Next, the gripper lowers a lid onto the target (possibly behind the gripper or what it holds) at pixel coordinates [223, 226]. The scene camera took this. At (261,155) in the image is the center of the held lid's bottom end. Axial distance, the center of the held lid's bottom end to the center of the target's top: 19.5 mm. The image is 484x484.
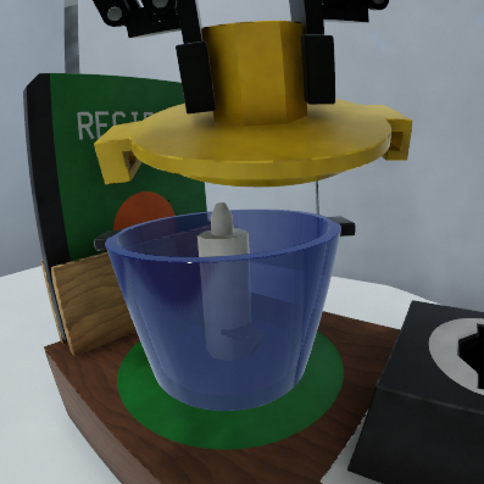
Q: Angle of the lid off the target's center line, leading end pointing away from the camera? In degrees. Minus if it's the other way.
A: 23
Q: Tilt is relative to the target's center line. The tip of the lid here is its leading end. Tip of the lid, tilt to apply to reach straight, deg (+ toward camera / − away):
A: 23°
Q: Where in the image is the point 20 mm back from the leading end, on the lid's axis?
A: (256,84)
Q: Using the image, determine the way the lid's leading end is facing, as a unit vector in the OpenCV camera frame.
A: [0.15, 0.81, 0.57]
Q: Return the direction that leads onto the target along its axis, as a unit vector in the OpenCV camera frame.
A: [0.10, 0.97, 0.22]
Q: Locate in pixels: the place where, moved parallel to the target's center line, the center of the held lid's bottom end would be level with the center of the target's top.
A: (265,223)
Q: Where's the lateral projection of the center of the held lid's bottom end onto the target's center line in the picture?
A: (217,158)
